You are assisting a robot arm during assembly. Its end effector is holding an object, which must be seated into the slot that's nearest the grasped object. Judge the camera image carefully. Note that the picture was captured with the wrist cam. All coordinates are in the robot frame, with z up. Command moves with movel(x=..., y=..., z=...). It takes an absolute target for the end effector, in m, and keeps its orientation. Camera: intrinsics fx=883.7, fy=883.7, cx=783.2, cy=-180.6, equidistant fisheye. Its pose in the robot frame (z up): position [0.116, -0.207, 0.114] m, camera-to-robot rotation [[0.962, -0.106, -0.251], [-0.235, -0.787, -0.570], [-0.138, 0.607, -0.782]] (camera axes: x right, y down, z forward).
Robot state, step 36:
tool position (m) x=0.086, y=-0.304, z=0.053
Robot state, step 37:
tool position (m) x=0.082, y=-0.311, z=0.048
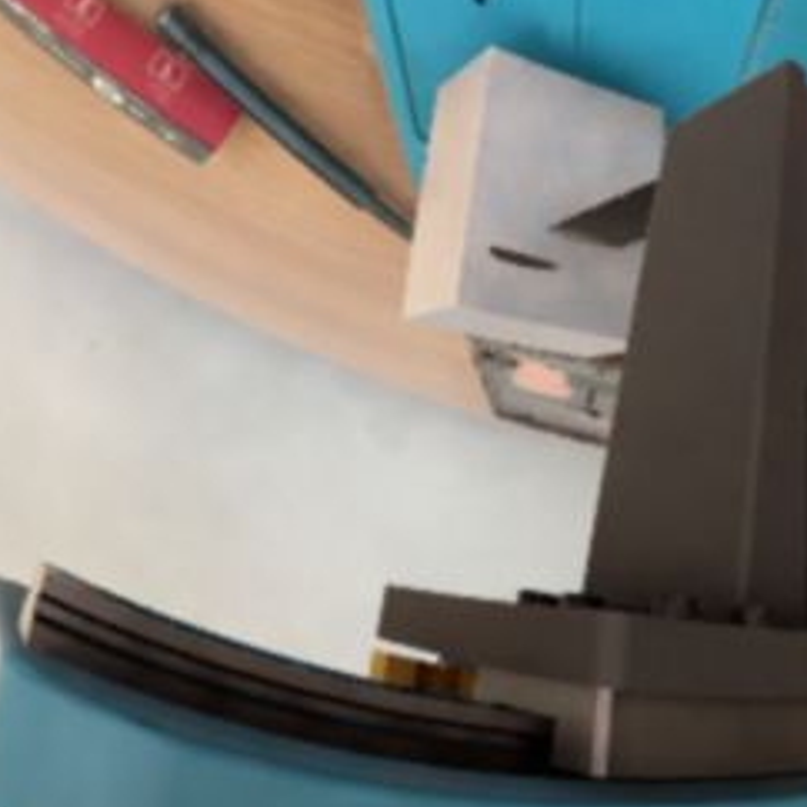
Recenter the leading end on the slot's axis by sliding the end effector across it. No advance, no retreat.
movel(x=0.083, y=-0.312, z=0.047)
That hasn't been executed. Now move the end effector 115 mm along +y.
movel(x=0.082, y=-0.196, z=0.048)
